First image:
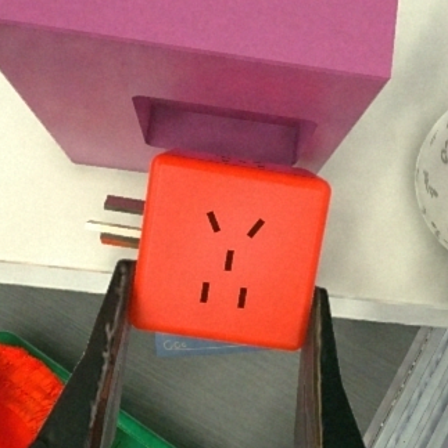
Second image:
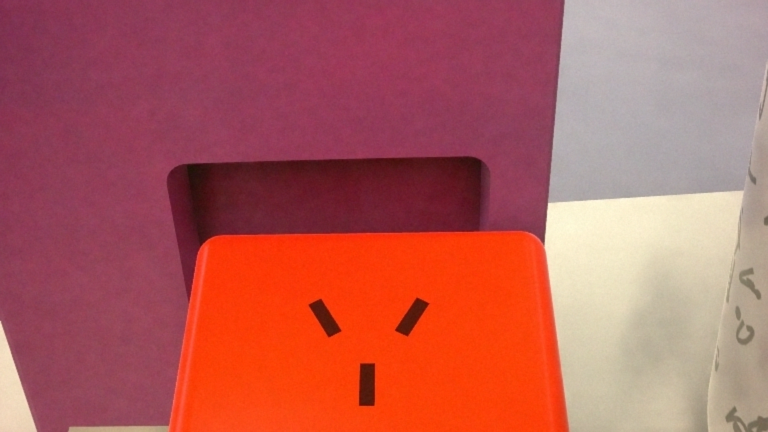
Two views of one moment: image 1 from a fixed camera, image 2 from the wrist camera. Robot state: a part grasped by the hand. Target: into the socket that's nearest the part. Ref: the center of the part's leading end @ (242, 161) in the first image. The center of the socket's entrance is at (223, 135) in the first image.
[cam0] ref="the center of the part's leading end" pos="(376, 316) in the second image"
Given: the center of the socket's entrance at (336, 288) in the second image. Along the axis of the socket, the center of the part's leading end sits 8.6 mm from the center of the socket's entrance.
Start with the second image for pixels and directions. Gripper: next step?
Swing the part's back end 18° towards the camera, pivoting on its leading end. Shift the part 8 mm left. Then slide it straight in.
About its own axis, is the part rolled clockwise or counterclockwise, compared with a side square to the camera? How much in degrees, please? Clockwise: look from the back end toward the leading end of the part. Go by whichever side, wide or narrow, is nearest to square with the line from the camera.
counterclockwise, 2°
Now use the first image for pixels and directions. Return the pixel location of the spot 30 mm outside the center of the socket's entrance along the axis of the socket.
(212, 214)
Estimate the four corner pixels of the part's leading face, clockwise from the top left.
(154, 151), (171, 146), (310, 168), (331, 180)
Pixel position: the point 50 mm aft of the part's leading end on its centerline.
(222, 291)
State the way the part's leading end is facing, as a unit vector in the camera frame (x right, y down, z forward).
[0.16, -0.97, -0.16]
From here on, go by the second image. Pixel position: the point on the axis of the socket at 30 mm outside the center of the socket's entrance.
(329, 391)
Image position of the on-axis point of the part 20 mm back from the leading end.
(375, 408)
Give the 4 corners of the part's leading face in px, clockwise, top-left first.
(204, 229), (538, 224), (512, 385), (251, 388)
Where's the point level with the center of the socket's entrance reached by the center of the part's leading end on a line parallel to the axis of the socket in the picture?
(376, 289)
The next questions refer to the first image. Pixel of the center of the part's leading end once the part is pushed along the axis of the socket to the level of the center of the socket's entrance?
(245, 139)
